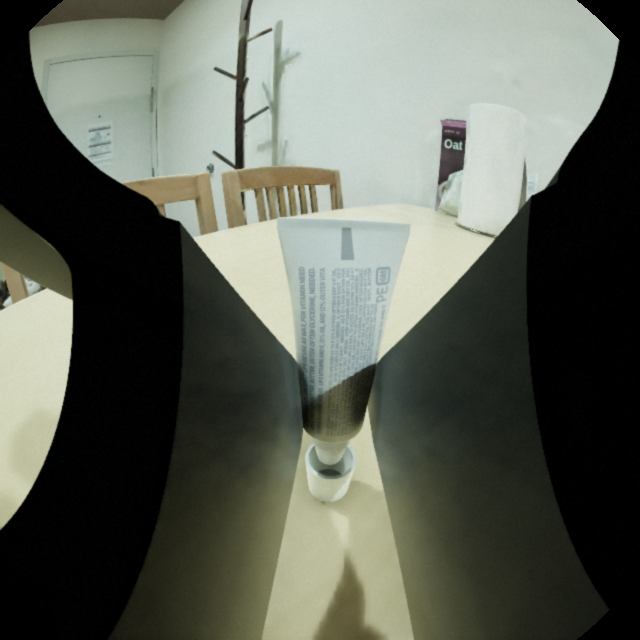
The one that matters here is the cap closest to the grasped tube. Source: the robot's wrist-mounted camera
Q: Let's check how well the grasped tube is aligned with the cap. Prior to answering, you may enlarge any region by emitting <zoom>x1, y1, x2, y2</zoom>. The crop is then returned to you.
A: <zoom>270, 360, 420, 510</zoom>
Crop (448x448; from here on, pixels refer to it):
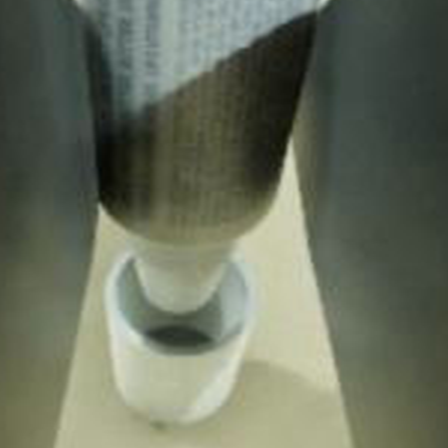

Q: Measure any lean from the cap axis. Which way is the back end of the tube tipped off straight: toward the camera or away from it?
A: The back end is tipped away from the camera.

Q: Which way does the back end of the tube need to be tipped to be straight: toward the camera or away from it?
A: The back end needs to be tipped toward the camera.
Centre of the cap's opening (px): (181, 291)
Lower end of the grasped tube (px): (177, 288)
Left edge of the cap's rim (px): (116, 284)
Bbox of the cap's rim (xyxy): [116, 240, 246, 346]
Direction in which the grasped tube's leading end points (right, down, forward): [-0.03, 0.90, 0.44]
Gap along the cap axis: 0.9 mm
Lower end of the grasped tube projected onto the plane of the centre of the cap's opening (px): (177, 292)
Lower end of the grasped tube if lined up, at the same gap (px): (182, 286)
